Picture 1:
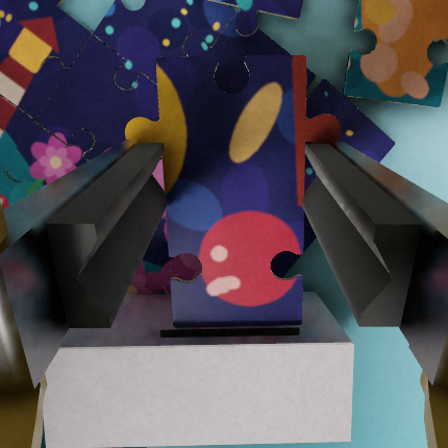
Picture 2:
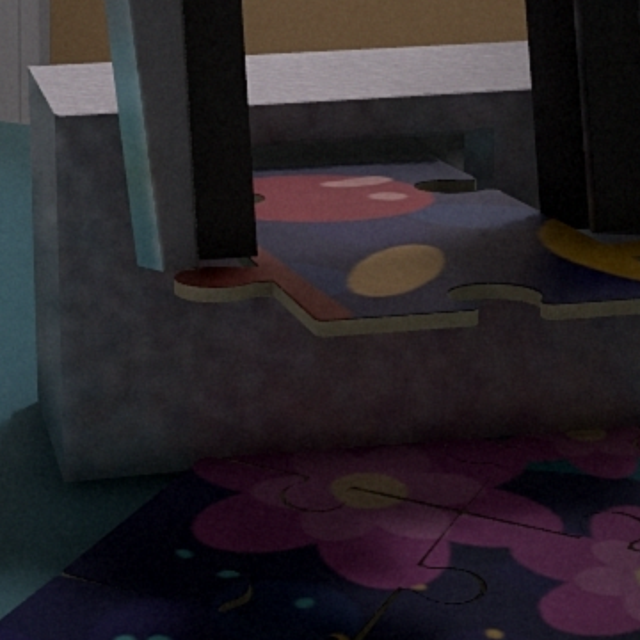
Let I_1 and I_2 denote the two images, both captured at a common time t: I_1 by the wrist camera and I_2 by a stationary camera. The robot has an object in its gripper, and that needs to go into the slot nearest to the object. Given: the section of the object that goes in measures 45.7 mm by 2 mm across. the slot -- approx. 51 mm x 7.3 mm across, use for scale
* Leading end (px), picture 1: [237, 325]
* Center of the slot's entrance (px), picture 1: [229, 332]
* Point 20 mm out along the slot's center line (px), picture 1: [229, 277]
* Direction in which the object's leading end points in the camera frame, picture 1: [0.02, 0.97, 0.23]
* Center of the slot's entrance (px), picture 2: [313, 165]
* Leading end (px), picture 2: [299, 171]
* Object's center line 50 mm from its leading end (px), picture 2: [401, 239]
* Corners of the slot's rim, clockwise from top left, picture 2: [156, 152], [464, 133], [463, 177], [156, 197]
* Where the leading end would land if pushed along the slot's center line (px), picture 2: [295, 167]
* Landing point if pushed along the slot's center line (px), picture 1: [237, 332]
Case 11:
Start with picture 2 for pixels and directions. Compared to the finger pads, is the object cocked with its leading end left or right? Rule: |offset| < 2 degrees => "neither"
neither
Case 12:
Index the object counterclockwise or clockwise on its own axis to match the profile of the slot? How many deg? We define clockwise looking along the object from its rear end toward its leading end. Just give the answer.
Counterclockwise, 0.8 degrees
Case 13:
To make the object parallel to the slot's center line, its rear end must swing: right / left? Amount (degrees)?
Left, 0.7 degrees
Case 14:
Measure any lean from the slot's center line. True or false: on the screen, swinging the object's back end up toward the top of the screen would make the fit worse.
True
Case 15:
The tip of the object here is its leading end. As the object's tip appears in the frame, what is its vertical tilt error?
Tip tilted down
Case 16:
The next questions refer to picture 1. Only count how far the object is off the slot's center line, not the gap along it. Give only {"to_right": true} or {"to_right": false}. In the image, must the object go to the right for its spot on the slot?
{"to_right": false}
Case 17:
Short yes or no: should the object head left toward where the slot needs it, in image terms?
Yes
